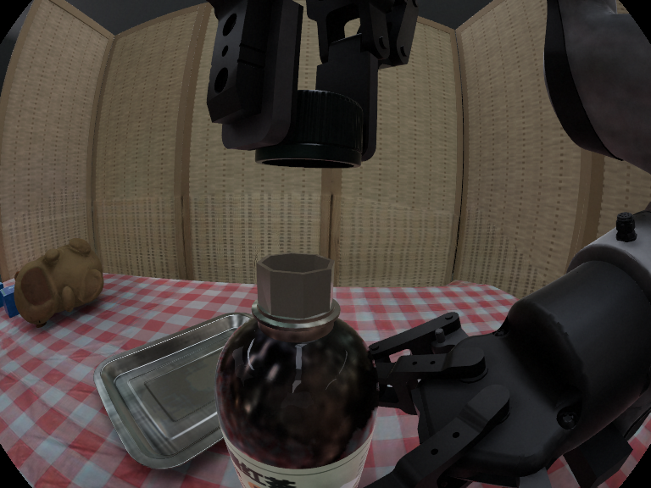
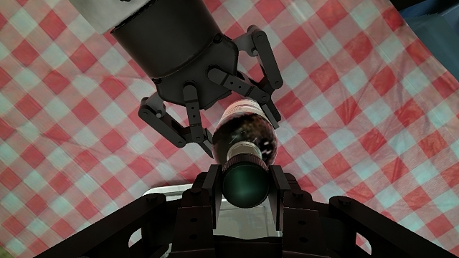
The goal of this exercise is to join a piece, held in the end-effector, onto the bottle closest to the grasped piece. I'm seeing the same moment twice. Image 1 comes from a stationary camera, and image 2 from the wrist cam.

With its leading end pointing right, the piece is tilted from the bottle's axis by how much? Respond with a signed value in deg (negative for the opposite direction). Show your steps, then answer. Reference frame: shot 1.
Leading end at (307, 164)
10 mm back along its center line: (309, 129)
If it were straight, that would be at (309, 130)
The difference has a component of 0.3 px right
At about 3.54 px/mm, that's 0.3 / 3.54 = 0.1 mm
Its rear end leans asin(0.1 / 10) = 1° that way, so its leading end points left
Answer: -1
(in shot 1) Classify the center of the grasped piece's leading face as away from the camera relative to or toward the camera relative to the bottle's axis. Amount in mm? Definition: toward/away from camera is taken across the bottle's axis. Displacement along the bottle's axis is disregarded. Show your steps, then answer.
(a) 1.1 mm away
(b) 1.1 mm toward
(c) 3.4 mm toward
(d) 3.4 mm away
Shot 1: leading end at (307, 164), bottle at (296, 261)
Shot 2: leading end at (245, 175), bottle at (244, 165)
Let g be the gap along the axis, d the offset away from shot 1's camera, and s the offset to the right in shot 1
s ≈ 2.7 mm
In shot 1 it looks 27.2 mm out along the axis: 0.96 g + 0.27 d = 27.2
In shot 2 it looks 0.5 mm across the axis (right is positive): -0.71 d - 0.7 s = 0.5
Solving: g = 29.3 mm, d = -3.4 mm
Answer: c
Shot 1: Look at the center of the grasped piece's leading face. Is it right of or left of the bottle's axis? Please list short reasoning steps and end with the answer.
Leading end at (307, 164), bottle at (296, 261)
Gap along the axis ≈ 29.2 mm
Pushed straight on, it lands at (305, 264)
Its miss has a component of 8.9 px right
Scale that way ≈ 3.31 px/mm
Offset = 8.9 / 3.31 = 2.7 mm
Answer: right
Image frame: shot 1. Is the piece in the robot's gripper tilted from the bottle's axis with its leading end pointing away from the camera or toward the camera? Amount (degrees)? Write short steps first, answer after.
If it were straight, the piece would be seen about 96° from end-on
It's seen about 95° from end-on
Its rear end leans 96 - 95 = 1° toward the camera, so its leading end points away from the camera
Answer: away, 1 degree
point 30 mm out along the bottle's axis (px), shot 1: (298, 162)
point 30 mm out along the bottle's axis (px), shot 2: (244, 181)
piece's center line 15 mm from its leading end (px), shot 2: (245, 184)
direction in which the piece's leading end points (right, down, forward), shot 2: [0.05, -0.20, 0.98]
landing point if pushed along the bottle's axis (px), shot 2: (245, 159)
